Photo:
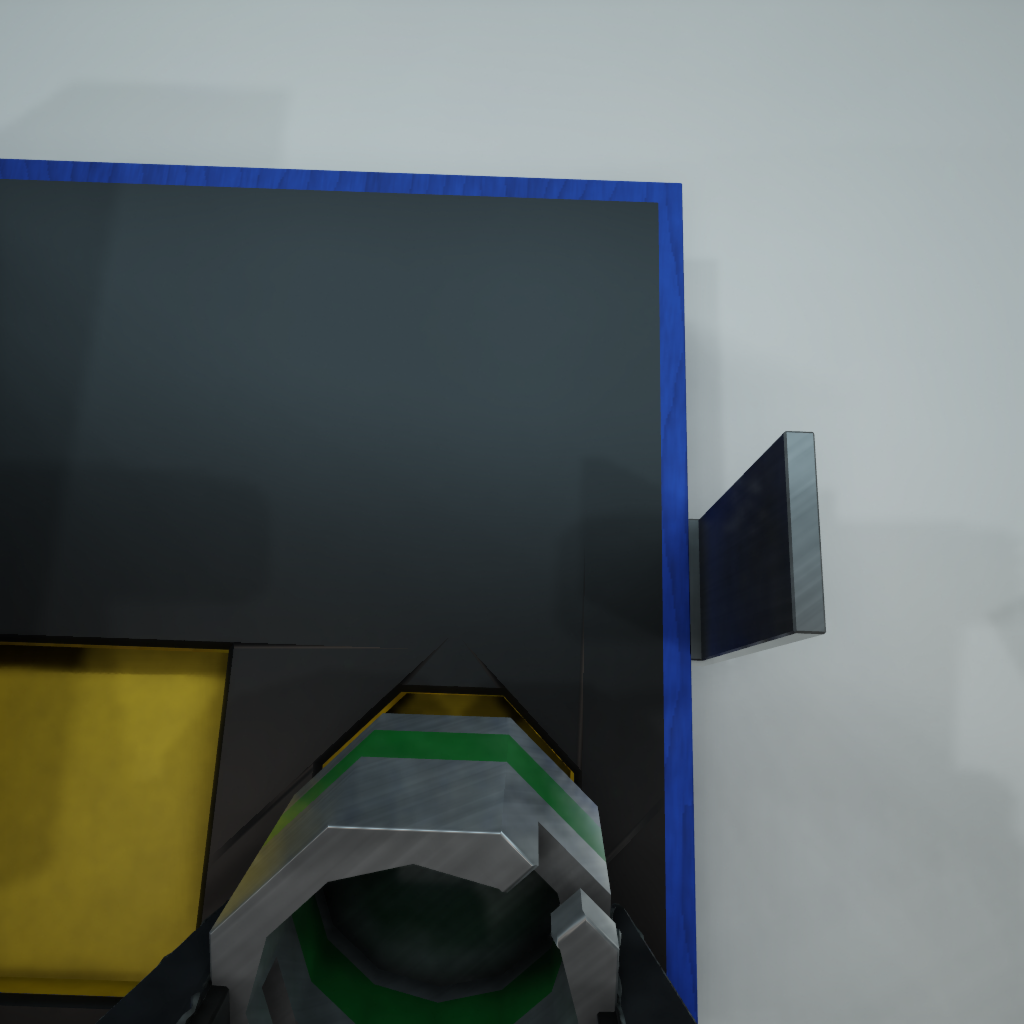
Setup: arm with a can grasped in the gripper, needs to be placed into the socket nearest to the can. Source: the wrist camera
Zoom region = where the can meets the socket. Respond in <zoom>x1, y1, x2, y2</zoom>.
<zoom>170, 534, 660, 1024</zoom>
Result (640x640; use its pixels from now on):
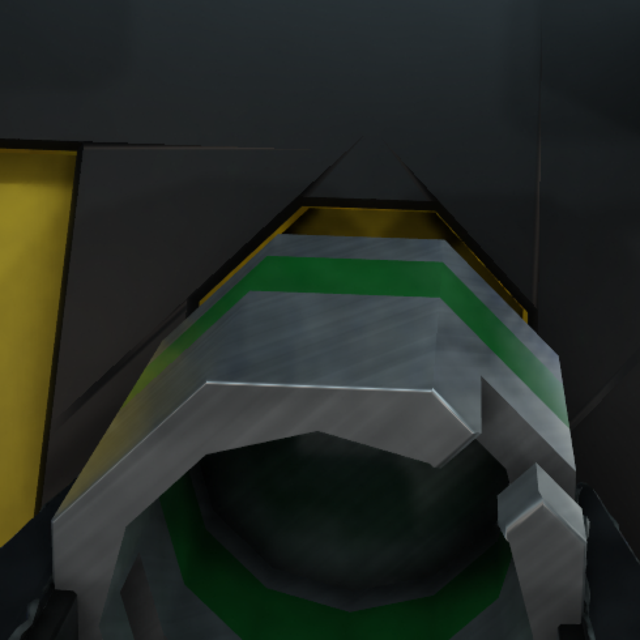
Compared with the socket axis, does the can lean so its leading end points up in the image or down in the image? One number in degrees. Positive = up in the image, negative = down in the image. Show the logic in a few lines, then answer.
Leading end at (358, 423)
30 mm back along its center line: (315, 635)
If it were straight, that would be at (331, 486)
The difference has a component of 157.0 px down in the image
At about 14.12 px/mm, that's 157.0 / 14.12 = 11.1 mm
Its tail end leans asin(11.1 / 30) = 22° that way, so its leading end points up in the image
Answer: +22
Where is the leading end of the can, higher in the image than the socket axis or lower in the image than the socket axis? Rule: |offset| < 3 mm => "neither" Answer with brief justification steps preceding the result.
Leading end at (358, 423), socket at (356, 381)
Gap along the axis ≈ 24.8 mm
Pushed straight in, it lands at (372, 391)
Its miss has a component of 10.5 px down in the image
Scale that way ≈ 8.3 px/mm
Offset = 10.5 / 8.3 = 1.3 mm
Answer: neither
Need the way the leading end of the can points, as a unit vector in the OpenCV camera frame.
[0.03, -0.13, 0.99]
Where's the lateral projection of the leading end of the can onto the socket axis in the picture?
(339, 410)
